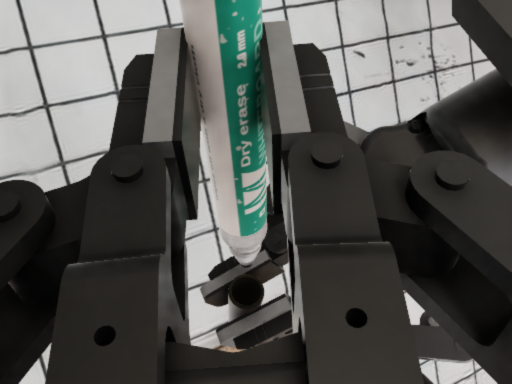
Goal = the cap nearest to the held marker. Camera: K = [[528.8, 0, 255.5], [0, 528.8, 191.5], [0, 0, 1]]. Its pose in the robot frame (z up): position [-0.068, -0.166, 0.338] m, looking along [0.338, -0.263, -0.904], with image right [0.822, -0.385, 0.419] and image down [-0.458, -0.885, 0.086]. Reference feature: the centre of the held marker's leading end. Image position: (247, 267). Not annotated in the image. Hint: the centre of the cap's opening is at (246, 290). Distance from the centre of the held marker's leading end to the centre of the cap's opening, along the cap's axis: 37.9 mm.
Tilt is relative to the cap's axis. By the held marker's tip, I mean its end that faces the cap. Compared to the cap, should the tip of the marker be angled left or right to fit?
Left.

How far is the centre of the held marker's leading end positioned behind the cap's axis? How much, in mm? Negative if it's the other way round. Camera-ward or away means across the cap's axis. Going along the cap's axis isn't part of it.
-4.7

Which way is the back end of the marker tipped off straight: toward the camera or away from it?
The back end is tipped away from the camera.

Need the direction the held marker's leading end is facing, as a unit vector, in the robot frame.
[0.05, -0.73, -0.68]

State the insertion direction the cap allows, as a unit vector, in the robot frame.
[0.00, -0.65, -0.76]
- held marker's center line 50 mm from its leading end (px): (239, 191)
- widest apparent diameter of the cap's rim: 30 px
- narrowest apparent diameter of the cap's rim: 28 px
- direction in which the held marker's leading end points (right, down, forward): [0.03, 0.56, 0.83]
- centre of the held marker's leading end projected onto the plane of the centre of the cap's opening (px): (242, 300)
